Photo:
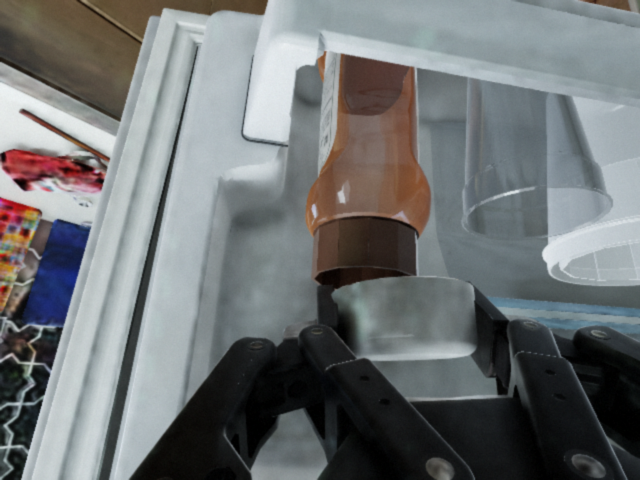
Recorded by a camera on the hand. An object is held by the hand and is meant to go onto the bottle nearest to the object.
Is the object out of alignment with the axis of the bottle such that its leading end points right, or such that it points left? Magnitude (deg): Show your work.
Leading end at x=399, y=293
20 mm back along its center line: x=404, y=346
If it were straight, that would be at x=400, y=346
The difference has a component of 3.7 px right
At about 2.73 px/mm, that's 3.7 / 2.73 = 1.4 mm
Its back end leans asin(1.4 / 20) = 4° that way, so its leading end points left
Final answer: 4° left
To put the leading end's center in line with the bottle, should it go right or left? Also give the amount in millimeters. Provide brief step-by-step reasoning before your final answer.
Leading end at x=399, y=293, bottle at x=364, y=281
Gap along the axis ≈ 8.9 mm
Pushed straight on, it lands at x=399, y=271
Its miss has a component of 35.3 px right
Scale that way ≈ 2.39 px/mm
Offset = 35.3 / 2.39 = 14.8 mm
Final answer: 14.8 mm left
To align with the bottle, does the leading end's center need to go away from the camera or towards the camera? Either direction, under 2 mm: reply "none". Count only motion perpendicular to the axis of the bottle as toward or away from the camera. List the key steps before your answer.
Leading end at x=399, y=293, bottle at x=364, y=281
Gap along the axis ≈ 8.9 mm
Pushed straight on, it lands at x=399, y=271
Its miss has a component of 10.6 px towards the camera
Scale that way ≈ 0.6 px/mm
Offset = 10.6 / 0.6 = 17.7 mm
Final answer: away
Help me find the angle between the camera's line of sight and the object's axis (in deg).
78
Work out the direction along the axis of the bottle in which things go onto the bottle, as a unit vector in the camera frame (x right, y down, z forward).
[0.05, -0.94, 0.34]
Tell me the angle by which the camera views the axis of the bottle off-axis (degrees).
76
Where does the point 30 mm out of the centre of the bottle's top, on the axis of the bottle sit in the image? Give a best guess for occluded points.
x=363, y=350
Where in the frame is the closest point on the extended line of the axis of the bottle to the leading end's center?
x=363, y=301
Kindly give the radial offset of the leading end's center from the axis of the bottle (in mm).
23.0
